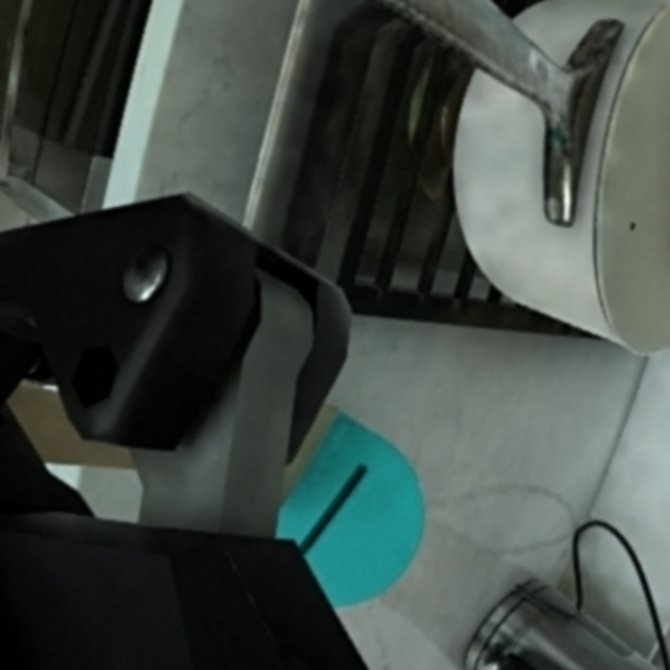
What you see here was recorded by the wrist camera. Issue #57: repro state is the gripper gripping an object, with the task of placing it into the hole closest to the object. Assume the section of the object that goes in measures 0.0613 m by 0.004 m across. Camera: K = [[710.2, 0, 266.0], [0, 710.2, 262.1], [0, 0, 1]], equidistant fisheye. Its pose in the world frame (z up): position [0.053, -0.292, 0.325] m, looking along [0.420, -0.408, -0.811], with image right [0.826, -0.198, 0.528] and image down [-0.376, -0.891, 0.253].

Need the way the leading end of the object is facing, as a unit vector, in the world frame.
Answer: [0.62, -0.69, -0.37]
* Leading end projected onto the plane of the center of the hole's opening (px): [313, 459]
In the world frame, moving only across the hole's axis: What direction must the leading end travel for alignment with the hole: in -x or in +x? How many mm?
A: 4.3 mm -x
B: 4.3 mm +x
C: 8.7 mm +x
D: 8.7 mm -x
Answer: D
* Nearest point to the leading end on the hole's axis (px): [324, 517]
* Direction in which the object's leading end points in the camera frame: [0.46, 0.28, 0.84]
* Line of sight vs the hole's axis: 8.2°
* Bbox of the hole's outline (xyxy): [287, 462, 368, 566]
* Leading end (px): [309, 458]
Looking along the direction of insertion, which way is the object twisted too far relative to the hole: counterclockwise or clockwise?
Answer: counterclockwise
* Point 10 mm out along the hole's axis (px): [325, 516]
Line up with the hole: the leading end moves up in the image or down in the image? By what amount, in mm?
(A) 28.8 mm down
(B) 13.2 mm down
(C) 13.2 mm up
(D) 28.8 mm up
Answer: A
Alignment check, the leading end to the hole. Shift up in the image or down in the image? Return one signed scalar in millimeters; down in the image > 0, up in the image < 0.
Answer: 28.8
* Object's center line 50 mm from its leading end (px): [262, 454]
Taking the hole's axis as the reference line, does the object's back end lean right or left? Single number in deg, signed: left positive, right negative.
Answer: 14.7
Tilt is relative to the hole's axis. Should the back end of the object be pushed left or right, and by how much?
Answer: Right, 14.7°
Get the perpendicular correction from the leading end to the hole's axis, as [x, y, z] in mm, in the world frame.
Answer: [-8.7, -21.3, 18.6]
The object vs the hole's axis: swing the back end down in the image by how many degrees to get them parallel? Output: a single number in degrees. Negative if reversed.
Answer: 1.1
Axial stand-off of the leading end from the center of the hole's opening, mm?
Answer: Unclear from nearly end-on: probably 0 to 35 mm. A side view would settle it.
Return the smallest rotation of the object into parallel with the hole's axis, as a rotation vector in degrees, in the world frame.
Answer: [8, 11, -6]
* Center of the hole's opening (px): [327, 515]
